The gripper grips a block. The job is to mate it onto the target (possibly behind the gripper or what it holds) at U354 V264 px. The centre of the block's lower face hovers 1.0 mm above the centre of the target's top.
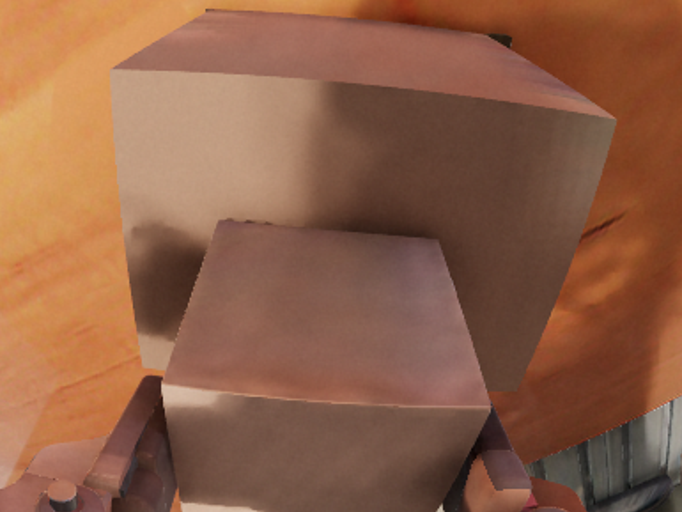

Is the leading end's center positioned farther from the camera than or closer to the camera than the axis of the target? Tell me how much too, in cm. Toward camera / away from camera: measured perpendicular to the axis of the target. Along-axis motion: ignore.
1.70 cm farther
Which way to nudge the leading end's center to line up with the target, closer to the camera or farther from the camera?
Closer
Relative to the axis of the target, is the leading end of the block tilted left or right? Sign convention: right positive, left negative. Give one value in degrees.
0
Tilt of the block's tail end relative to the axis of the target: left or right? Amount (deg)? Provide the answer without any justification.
0°
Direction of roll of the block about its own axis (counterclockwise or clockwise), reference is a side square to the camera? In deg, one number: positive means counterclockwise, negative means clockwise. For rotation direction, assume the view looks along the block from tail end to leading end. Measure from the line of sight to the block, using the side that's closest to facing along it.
-5
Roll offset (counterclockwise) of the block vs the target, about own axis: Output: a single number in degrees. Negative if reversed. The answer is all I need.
-1
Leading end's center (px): (318, 315)
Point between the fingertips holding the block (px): (314, 413)
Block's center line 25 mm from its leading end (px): (316, 377)
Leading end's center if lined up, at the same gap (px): (354, 266)
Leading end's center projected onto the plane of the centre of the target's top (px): (318, 313)
